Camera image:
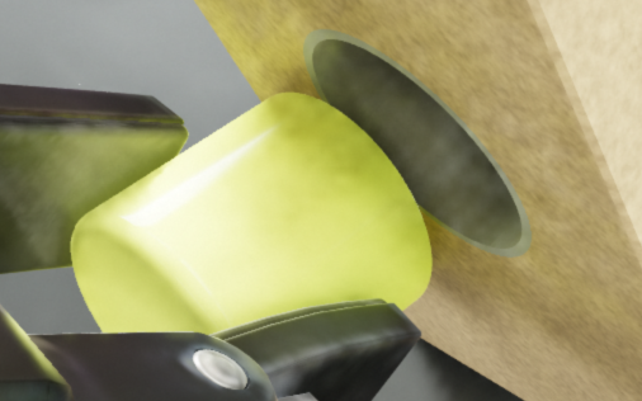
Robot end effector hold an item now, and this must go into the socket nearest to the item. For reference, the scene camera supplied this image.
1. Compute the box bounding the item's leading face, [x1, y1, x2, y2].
[255, 91, 432, 304]
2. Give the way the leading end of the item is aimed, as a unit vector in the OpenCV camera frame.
[0.61, -0.55, 0.57]
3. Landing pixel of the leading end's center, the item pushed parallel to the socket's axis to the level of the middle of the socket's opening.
(373, 170)
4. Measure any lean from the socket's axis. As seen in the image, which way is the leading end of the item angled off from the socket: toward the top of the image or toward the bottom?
bottom
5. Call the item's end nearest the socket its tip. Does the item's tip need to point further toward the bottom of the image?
No
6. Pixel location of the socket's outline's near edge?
(450, 115)
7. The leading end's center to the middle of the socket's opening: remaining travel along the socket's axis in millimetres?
5.8 mm
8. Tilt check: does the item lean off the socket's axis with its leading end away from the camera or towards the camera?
away
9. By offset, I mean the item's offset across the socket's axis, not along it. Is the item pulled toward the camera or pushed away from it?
pushed
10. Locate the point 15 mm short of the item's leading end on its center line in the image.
(251, 265)
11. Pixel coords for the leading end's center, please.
(341, 201)
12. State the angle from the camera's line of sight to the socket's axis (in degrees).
72
